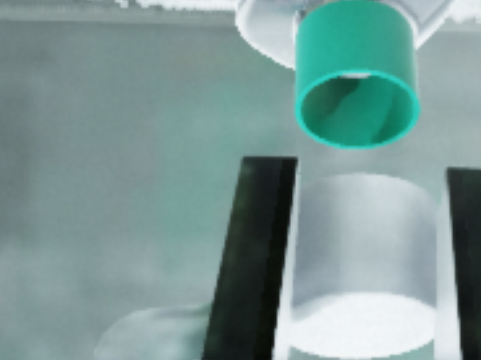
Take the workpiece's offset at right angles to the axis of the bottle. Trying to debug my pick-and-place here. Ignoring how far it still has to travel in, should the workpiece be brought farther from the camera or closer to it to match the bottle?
Farther
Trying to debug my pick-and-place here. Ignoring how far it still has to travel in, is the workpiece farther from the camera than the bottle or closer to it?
Closer
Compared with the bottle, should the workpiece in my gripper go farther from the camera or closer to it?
It should go farther from the camera.
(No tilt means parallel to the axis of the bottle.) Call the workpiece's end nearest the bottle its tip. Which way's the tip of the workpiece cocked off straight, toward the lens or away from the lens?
Toward
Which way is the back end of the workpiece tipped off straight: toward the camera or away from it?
The back end is tipped away from the camera.
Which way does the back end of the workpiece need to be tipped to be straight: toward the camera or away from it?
The back end needs to be tipped toward the camera.
